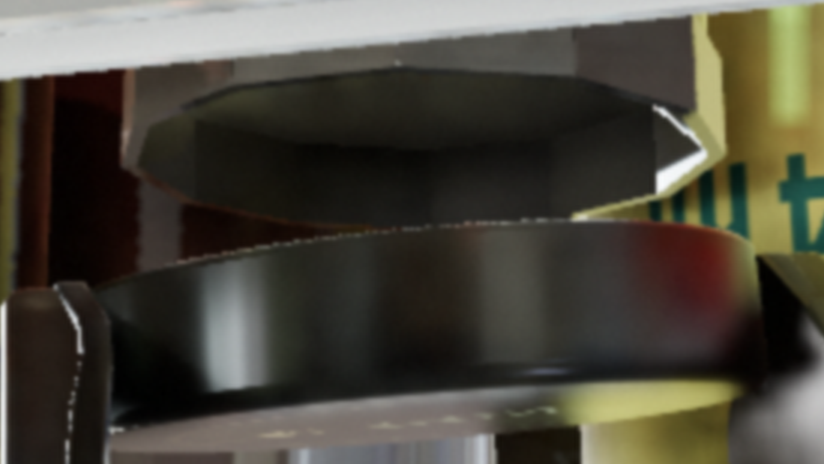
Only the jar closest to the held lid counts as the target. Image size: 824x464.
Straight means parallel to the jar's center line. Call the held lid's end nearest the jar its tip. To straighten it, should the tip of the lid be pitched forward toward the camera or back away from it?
The tip should be pitched back away from the camera.
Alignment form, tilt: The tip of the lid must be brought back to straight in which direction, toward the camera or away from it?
The tip must be brought back 4° away from the camera.
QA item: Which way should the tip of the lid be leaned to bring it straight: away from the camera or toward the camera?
The tip should be leaned 4° away from the camera.
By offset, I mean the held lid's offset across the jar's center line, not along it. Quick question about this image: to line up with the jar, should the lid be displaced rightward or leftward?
It should be displaced rightward.
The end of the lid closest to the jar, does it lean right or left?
It leans left.
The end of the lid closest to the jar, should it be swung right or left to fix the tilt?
It should be swung right.
